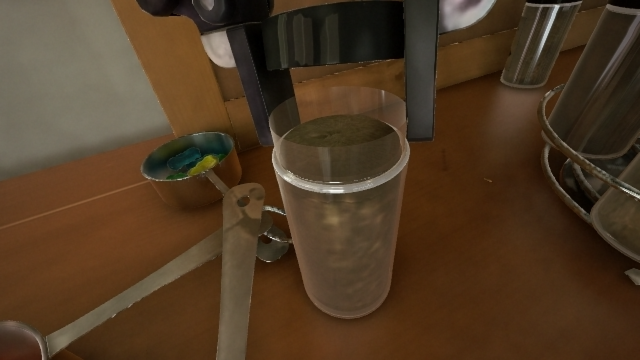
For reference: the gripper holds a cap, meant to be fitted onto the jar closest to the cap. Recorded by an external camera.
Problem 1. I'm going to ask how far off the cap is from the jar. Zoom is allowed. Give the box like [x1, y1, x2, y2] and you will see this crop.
[220, 0, 500, 280]
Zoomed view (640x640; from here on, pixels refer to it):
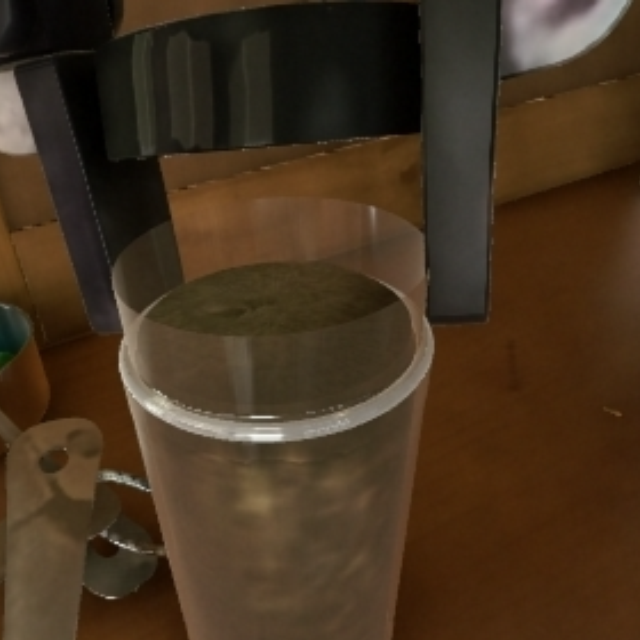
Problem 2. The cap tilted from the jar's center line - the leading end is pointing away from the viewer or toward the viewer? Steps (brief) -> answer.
If it were straight, the cap would be seen about 75° from end-on
It's seen about 90° from end-on
Its top leans 90 - 75 = 15° away from the viewer, so its leading end points toward the viewer
Final answer: Toward
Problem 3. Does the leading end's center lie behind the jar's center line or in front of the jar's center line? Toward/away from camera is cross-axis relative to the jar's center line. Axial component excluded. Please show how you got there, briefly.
Leading end at [270, 146], jar at [271, 320]
Gap along the axis ≈ 18.4 mm
Pushed straight on, it lands at [276, 269]
Its miss has a component of 50.5 px away from the viewer
Scale that way ≈ 3.22 px/mm
Offset = 50.5 / 3.22 = 15.7 mm
Final answer: Behind
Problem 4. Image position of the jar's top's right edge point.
[409, 311]
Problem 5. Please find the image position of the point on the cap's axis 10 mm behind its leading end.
[266, 63]
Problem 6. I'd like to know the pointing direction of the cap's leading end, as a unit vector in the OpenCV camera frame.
[0.08, 0.91, 0.40]
